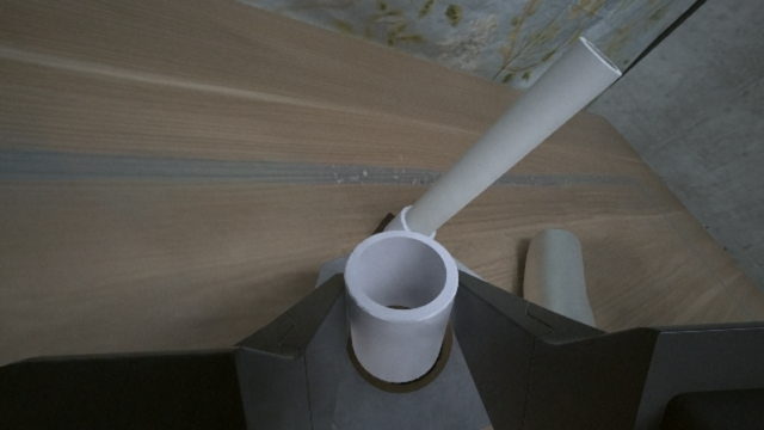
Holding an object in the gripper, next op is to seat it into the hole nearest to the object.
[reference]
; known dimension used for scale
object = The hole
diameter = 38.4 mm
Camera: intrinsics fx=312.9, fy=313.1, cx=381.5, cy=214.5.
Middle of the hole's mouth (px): [397, 331]
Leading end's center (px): [396, 336]
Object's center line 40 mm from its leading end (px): [400, 270]
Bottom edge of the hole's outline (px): [399, 385]
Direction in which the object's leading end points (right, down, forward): [0.00, 0.74, 0.67]
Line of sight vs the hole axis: 8°

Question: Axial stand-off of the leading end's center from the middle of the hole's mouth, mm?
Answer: Unclear from nearly end-on: probably 0 to 13 mm. A side view would help.
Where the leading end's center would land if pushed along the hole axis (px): [397, 338]
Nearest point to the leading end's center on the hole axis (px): [396, 328]

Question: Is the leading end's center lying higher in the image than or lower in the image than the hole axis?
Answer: Lower

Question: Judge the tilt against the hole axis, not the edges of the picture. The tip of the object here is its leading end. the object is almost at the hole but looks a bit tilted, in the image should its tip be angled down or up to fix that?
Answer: its tip should be angled up.

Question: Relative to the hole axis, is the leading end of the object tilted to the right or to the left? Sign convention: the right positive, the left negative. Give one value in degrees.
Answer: -7
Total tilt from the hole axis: 22°
